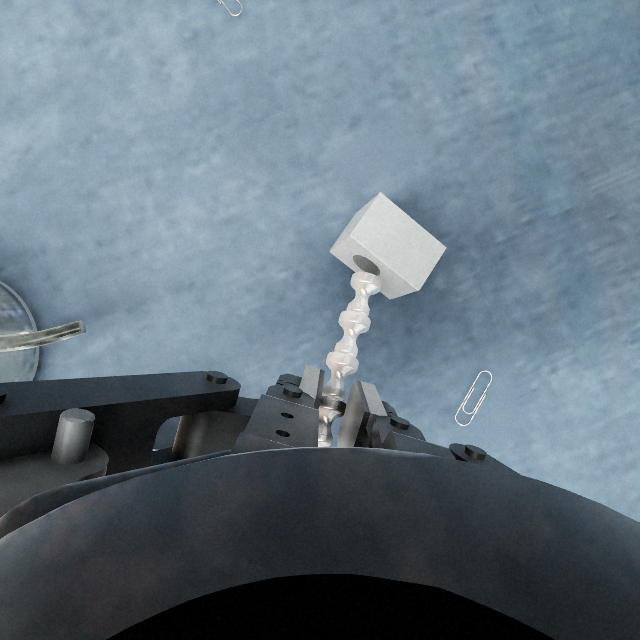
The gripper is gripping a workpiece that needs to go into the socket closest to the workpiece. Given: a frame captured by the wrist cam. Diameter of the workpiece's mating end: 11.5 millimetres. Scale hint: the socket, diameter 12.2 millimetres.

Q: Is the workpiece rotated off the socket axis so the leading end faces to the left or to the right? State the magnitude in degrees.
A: 16.3° left
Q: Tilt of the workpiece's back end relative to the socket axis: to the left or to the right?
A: Right
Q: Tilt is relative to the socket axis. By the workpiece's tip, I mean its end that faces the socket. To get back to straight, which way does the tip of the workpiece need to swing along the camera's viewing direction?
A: Toward the camera
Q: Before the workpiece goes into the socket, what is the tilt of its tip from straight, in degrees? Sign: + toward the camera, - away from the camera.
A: -3.1°
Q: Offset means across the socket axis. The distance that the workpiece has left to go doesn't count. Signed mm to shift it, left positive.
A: 3.0 mm
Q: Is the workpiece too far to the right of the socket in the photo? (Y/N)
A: Y
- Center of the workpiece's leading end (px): (367, 277)
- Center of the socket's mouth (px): (366, 265)
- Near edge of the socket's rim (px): (369, 260)
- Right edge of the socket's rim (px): (379, 274)
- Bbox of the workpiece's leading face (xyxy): [352, 270, 382, 284]
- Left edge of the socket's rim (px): (353, 256)
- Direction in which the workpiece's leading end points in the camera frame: [0.29, -0.91, 0.29]
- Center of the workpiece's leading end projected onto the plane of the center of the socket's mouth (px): (372, 270)
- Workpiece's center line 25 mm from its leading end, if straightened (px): (331, 330)
